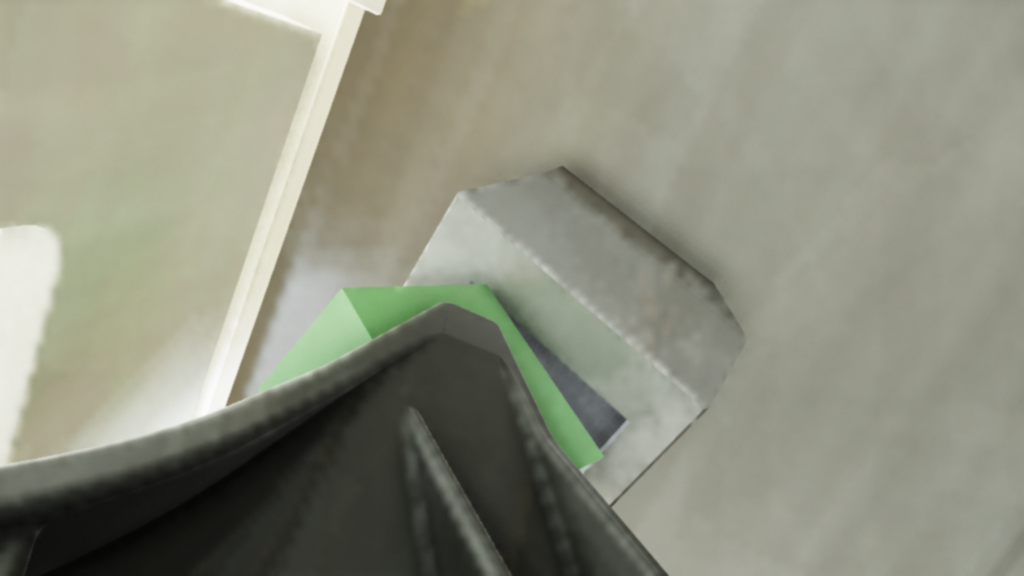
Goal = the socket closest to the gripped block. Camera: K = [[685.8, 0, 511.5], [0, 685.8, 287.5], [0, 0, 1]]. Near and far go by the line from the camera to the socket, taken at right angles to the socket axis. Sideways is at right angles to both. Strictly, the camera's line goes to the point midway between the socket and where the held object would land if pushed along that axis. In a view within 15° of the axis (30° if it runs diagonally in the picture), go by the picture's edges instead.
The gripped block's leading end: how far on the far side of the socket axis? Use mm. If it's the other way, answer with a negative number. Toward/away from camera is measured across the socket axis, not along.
0

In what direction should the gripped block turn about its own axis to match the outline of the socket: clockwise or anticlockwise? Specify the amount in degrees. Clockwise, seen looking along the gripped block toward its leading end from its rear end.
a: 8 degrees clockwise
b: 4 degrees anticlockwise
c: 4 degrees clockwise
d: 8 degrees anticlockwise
d

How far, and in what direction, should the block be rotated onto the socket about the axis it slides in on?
8 degrees counterclockwise

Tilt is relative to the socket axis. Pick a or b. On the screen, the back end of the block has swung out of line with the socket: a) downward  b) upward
b

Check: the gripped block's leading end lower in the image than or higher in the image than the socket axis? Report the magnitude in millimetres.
0 mm

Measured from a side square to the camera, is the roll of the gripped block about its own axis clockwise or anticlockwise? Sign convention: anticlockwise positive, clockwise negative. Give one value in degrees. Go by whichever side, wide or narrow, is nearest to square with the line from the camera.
21
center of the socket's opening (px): (511, 396)
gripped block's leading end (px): (497, 405)
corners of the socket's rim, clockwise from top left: (471, 280), (630, 422), (550, 509), (410, 374)
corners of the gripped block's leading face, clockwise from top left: (486, 283), (604, 456), (508, 528), (409, 363)
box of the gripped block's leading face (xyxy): [409, 283, 604, 528]
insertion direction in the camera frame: [0.46, -0.24, 0.85]
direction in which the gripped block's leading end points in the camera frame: [0.55, -0.02, 0.83]
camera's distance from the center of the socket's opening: 13.7 cm
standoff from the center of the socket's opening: 6 mm
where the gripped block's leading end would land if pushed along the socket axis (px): (511, 394)
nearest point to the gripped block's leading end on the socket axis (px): (497, 407)
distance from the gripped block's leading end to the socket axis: 0 mm
